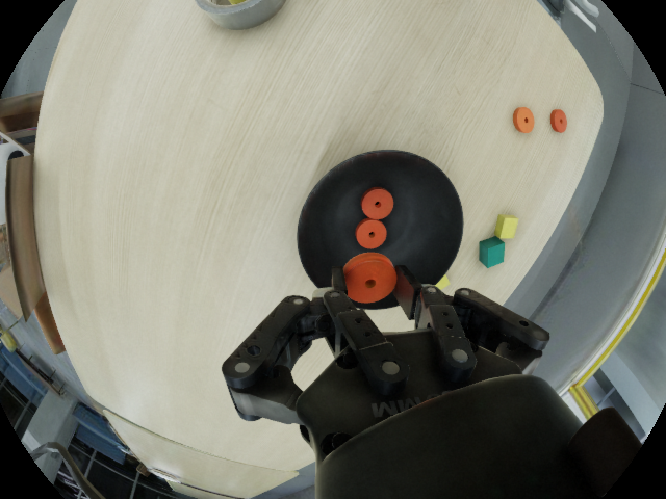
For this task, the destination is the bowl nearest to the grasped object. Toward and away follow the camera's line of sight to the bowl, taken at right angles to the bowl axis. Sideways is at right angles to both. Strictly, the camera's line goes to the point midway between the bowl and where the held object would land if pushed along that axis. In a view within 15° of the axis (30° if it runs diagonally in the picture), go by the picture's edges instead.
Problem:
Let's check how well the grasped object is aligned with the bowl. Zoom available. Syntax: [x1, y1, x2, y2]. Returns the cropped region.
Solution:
[180, 50, 560, 430]
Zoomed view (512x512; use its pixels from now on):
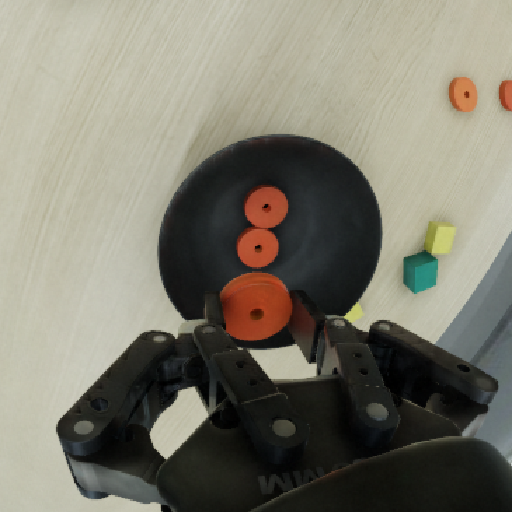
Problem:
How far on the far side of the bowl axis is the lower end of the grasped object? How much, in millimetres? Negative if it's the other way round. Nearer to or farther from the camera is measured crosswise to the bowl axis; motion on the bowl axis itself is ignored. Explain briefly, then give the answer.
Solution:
Leading end at (253, 301), bowl at (278, 256)
Gap along the axis ≈ 68.5 mm
Pushed straight in, it lands at (234, 249)
Its miss has a component of 25.2 px closer to the camera
Scale that way ≈ 1.28 px/mm
Offset = 25.2 / 1.28 = 19.7 mm
So: -19.7
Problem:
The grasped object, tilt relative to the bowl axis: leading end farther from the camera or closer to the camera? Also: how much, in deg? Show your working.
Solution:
If it were straight, the grasped object would be seen about 34° from end-on
It's seen about 38° from end-on
Its back end leans 38 - 34 = 4° farther from the camera, so its leading end points closer to the camera
So: closer, 4 deg
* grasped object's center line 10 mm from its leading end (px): (256, 313)
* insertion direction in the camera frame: [-0.06, -0.44, 0.90]
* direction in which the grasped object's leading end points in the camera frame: [-0.06, -0.52, 0.85]
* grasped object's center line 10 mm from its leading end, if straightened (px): (256, 312)
